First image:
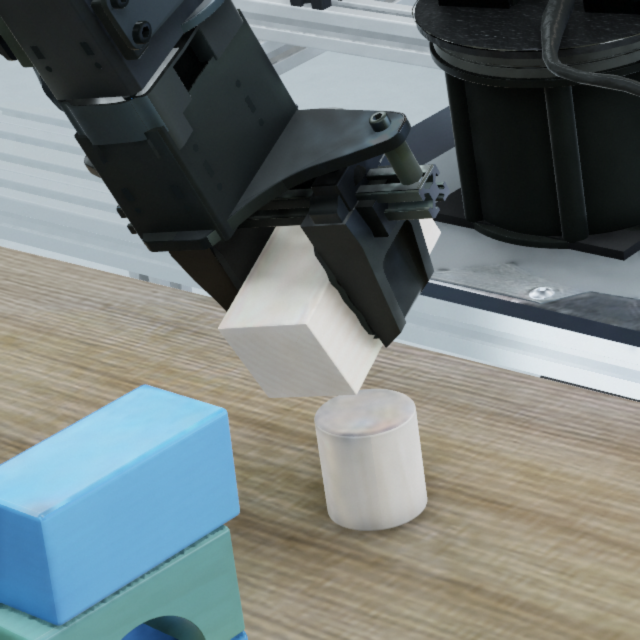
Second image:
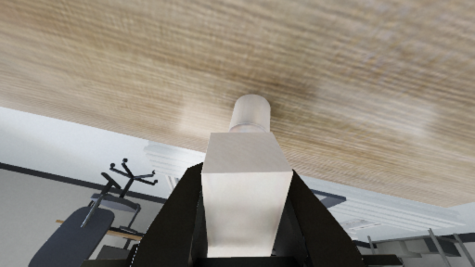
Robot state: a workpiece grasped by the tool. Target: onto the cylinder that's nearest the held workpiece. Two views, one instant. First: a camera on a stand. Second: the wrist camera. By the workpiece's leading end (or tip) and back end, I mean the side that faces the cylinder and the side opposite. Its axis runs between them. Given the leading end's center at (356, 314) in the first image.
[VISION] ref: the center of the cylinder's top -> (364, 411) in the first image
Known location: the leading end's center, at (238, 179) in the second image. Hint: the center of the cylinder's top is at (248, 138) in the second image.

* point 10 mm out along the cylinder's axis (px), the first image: (360, 380)
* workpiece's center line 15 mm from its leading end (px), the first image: (331, 277)
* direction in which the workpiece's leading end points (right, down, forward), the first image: [0.46, 0.68, 0.57]
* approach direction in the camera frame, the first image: [0.13, 0.90, 0.42]
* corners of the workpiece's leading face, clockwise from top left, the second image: (210, 130), (272, 131), (258, 213), (213, 214)
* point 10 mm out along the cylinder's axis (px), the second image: (246, 149)
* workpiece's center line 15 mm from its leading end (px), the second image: (240, 201)
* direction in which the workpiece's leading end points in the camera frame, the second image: [-0.05, -0.48, 0.88]
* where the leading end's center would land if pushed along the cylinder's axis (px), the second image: (245, 137)
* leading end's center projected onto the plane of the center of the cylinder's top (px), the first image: (369, 413)

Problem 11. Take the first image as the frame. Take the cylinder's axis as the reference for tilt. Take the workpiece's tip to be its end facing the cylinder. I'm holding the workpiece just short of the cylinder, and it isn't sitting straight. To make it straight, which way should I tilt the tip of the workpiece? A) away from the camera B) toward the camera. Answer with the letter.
B

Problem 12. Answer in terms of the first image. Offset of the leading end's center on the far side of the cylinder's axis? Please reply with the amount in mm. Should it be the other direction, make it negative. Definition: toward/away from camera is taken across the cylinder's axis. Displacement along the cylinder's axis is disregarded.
-1.4

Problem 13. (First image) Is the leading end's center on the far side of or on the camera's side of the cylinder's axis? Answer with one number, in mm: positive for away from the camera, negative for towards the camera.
-1.4

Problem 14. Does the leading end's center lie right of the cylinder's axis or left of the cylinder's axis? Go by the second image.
left

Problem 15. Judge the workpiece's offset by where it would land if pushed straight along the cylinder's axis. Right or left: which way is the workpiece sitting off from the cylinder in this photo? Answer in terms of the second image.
left
